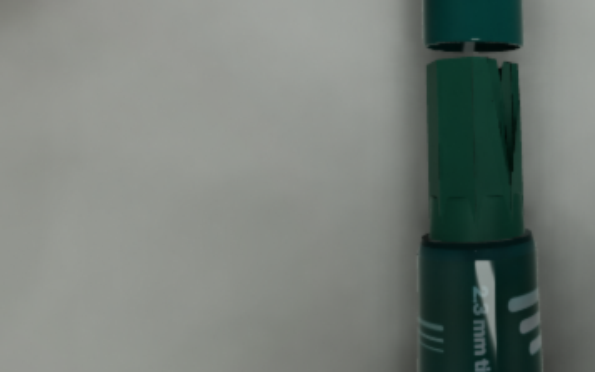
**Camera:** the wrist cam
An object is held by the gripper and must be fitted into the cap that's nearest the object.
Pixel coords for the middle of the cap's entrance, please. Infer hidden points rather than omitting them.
[473, 47]

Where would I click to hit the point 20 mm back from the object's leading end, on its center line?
[476, 182]

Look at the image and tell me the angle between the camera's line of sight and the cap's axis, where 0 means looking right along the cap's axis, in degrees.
84.1

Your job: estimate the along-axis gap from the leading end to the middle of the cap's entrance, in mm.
3.4

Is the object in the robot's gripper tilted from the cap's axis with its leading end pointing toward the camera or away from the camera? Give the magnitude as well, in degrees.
5.1 degrees away

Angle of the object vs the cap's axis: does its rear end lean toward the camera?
Yes

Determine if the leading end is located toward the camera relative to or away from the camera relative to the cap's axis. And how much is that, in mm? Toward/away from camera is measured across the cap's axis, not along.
Hard to tell from this view: somewhere between 13.0 mm toward and 1.0 mm toward. A closer look or another angle would help.

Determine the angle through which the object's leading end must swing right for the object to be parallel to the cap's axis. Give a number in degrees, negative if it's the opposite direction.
0.4

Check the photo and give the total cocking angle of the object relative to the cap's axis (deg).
5.1
